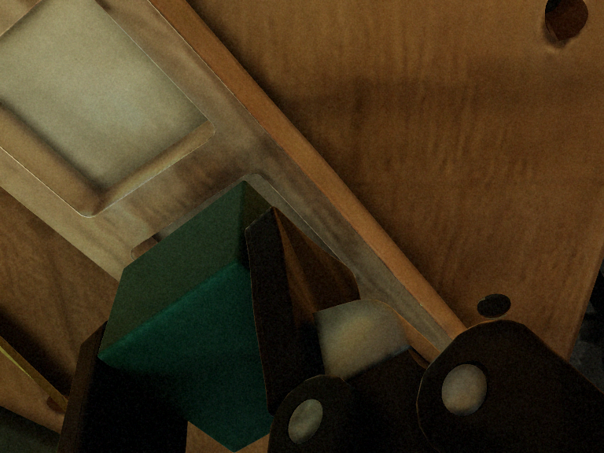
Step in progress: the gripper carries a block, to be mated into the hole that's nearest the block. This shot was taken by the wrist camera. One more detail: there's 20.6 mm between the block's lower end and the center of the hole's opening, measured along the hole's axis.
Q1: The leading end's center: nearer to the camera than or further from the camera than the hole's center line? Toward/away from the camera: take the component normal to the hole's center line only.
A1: Nearer
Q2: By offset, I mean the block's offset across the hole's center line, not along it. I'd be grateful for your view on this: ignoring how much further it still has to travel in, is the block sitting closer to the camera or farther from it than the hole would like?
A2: closer
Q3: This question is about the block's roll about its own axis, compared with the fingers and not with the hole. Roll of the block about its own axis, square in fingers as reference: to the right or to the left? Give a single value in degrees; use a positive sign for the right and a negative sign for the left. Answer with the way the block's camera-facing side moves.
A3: -1
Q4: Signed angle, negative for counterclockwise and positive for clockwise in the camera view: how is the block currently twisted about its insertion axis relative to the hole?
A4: -3°
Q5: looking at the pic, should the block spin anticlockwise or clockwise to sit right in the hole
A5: clockwise
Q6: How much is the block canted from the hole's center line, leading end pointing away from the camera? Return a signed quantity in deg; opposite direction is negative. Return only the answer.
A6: 2
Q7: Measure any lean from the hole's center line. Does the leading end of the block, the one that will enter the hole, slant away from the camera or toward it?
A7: away
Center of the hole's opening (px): [244, 266]
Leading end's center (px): [242, 278]
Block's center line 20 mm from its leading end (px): [235, 351]
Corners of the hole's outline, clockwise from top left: [125, 252], [255, 168], [359, 280], [235, 347]
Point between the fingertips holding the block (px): [219, 299]
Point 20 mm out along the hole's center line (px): [239, 328]
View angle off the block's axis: 39°
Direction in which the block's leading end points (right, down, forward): [-0.01, -0.57, 0.82]
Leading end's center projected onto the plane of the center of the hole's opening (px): [247, 216]
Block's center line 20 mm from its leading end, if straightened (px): [236, 354]
